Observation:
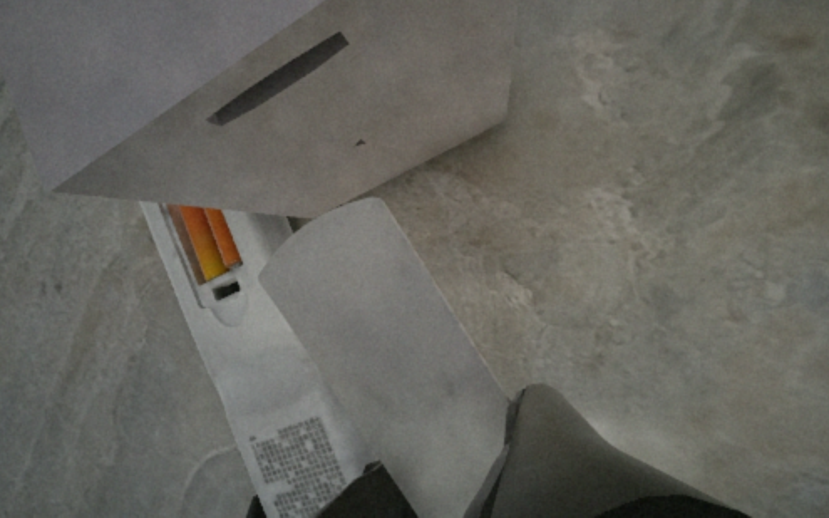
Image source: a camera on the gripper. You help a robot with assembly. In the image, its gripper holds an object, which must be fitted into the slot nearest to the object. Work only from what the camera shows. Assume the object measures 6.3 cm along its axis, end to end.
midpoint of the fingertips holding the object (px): (471, 465)
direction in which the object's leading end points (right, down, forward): [-0.54, -0.84, -0.06]
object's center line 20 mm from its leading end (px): (376, 330)
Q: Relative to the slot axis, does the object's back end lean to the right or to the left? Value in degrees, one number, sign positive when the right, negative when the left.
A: 11
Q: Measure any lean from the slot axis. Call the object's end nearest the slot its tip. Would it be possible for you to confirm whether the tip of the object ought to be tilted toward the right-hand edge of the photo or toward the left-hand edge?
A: It ought to be tilted toward the right-hand edge.
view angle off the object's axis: 79°
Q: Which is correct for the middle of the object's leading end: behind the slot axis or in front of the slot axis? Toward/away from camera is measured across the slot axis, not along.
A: behind
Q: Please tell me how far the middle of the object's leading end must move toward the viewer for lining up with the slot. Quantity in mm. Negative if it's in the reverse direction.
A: 2
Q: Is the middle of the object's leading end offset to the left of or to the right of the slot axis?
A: left
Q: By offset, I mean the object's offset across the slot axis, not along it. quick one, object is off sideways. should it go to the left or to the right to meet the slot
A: to the right
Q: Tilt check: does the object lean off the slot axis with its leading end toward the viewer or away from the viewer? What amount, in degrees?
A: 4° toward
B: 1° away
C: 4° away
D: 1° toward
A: A
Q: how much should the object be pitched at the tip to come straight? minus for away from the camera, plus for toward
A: -4°
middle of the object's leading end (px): (307, 225)
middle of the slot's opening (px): (275, 83)
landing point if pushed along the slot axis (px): (255, 97)
